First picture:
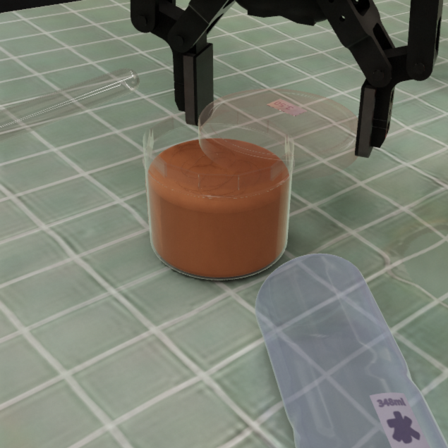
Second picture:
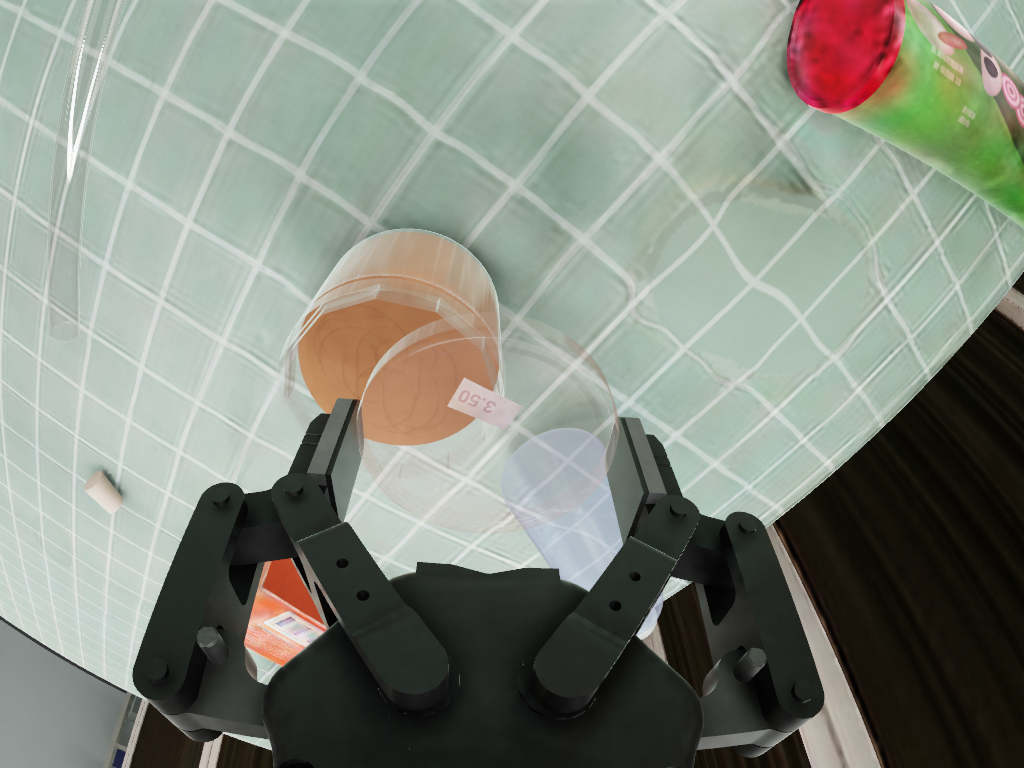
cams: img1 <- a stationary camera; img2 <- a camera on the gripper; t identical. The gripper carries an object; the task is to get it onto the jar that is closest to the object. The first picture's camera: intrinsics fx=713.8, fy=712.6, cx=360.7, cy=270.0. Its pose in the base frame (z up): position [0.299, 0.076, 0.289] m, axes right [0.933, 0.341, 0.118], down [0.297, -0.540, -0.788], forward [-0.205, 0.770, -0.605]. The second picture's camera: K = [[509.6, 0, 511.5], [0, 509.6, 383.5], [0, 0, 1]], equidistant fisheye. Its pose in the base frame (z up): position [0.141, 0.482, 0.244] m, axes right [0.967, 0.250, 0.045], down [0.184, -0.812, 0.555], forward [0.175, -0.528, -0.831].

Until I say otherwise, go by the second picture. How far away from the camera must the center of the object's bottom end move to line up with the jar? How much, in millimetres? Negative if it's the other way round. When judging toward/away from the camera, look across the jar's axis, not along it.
-0.2
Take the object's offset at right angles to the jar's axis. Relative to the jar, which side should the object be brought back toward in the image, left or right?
Left
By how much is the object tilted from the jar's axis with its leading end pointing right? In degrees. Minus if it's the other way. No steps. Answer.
1.0
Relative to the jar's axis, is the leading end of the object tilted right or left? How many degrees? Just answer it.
1.0° right
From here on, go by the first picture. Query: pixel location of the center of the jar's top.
(220, 140)
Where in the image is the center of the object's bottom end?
(280, 140)
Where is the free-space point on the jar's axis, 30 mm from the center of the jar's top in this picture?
(220, 86)
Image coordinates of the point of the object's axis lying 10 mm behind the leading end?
(281, 122)
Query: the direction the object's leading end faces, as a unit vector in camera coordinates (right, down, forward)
[-0.10, 0.79, 0.60]
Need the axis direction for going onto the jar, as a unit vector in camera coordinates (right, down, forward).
[-0.12, 0.79, 0.60]
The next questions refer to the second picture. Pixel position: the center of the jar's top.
(388, 398)
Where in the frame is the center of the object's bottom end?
(487, 428)
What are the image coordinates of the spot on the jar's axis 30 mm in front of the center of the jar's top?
(372, 458)
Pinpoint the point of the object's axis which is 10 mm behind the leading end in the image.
(487, 447)
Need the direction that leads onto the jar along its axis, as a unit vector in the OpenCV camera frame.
[-0.04, -0.55, 0.83]
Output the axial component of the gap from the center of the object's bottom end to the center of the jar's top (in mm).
8.9
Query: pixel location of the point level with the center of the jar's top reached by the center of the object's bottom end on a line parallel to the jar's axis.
(487, 411)
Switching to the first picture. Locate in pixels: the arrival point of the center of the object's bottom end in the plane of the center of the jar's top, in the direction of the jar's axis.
(280, 155)
